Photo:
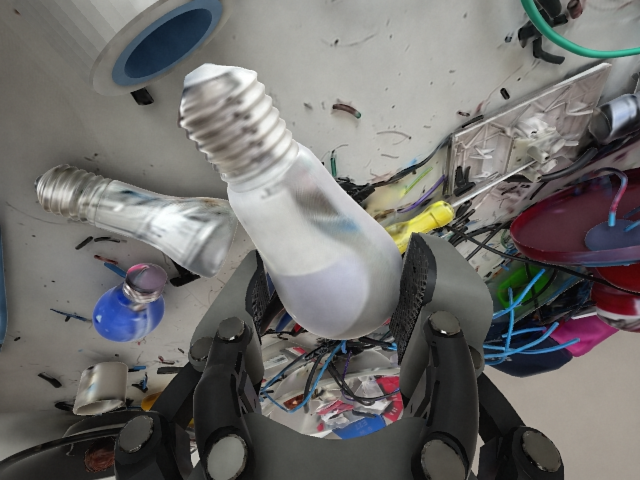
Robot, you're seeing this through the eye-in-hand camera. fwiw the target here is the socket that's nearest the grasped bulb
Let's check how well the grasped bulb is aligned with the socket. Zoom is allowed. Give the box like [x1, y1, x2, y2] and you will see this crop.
[60, 0, 440, 380]
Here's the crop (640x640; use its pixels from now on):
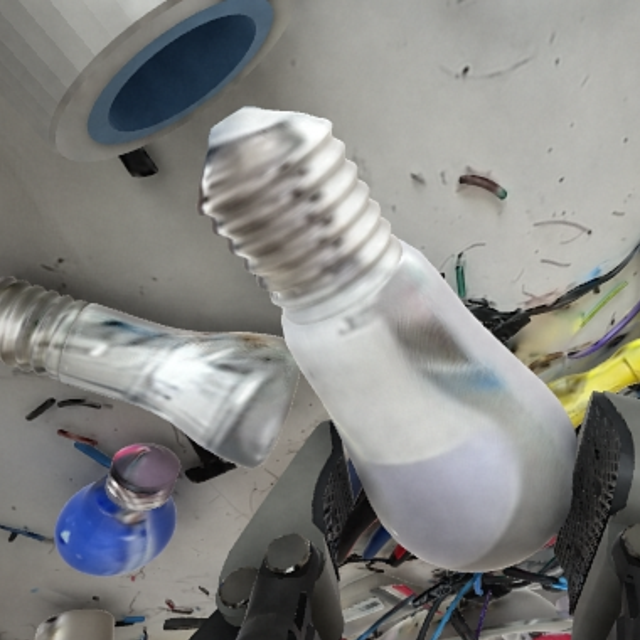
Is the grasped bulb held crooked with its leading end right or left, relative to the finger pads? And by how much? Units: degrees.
24 deg left
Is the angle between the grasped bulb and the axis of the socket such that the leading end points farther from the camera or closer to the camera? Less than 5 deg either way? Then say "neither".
closer
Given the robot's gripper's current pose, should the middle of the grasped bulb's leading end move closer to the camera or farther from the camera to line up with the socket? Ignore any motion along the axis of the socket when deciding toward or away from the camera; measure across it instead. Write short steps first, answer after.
Leading end at (228, 117), socket at (185, 77)
Gap along the axis ≈ 9.7 mm
Pushed straight in, it lands at (179, 51)
Its miss has a component of 24.4 px closer to the camera
Scale that way ≈ 2.32 px/mm
Offset = 24.4 / 2.32 = 10.5 mm
Answer: farther
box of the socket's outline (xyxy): [108, 14, 256, 131]
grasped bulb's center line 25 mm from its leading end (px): (322, 252)
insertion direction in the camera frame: [-0.53, -0.71, -0.46]
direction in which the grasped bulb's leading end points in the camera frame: [-0.44, -0.64, -0.63]
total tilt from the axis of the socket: 12 deg
